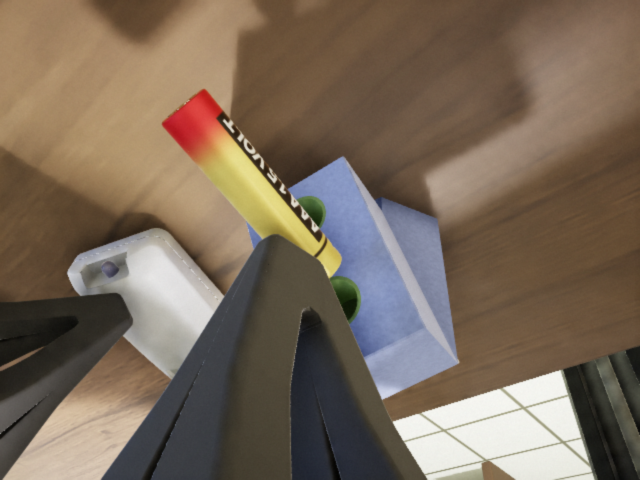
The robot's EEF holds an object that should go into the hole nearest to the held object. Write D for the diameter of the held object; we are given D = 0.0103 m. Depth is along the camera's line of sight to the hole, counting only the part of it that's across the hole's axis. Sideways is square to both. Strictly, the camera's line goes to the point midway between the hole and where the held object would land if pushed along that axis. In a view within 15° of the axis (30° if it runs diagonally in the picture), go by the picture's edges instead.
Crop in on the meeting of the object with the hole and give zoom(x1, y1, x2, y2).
zoom(180, 110, 440, 370)
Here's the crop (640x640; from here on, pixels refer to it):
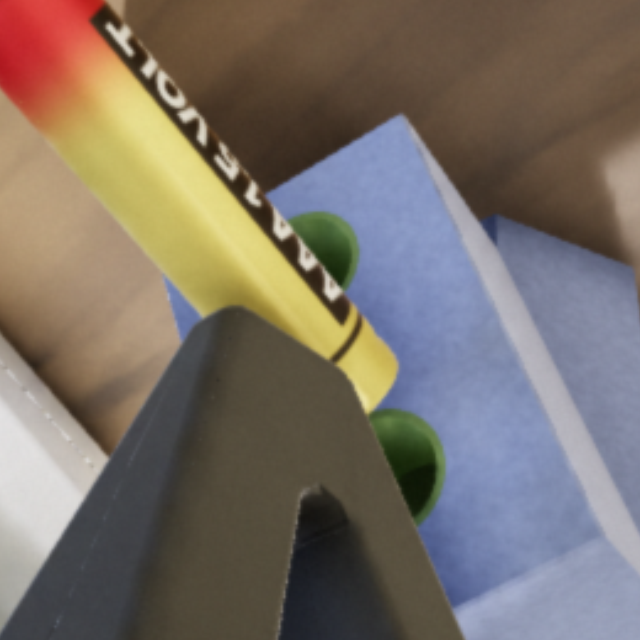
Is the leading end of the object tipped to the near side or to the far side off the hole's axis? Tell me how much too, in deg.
Near side, 29°
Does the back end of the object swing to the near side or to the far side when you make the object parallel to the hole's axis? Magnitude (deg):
Near side, 29°
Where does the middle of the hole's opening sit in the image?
(378, 475)
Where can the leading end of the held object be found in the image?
(357, 402)
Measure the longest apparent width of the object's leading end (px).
118 px
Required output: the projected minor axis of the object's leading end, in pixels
52 px
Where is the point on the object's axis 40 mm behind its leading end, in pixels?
(44, 34)
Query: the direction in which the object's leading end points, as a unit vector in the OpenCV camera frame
[0.59, 0.71, 0.39]
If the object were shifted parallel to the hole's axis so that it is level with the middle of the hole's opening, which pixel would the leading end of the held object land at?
(395, 437)
